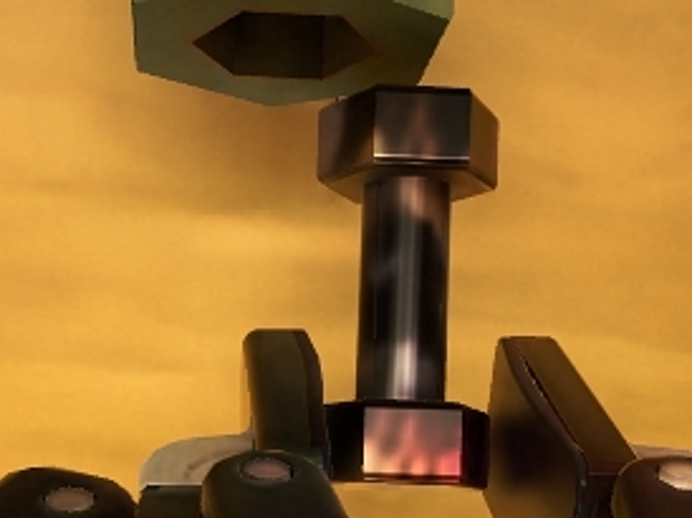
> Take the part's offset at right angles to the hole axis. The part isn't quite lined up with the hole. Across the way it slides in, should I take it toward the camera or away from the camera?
toward
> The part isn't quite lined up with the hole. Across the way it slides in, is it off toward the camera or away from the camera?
away
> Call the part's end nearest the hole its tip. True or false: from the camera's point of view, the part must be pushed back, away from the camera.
False
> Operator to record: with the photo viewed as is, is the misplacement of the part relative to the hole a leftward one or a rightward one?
Rightward
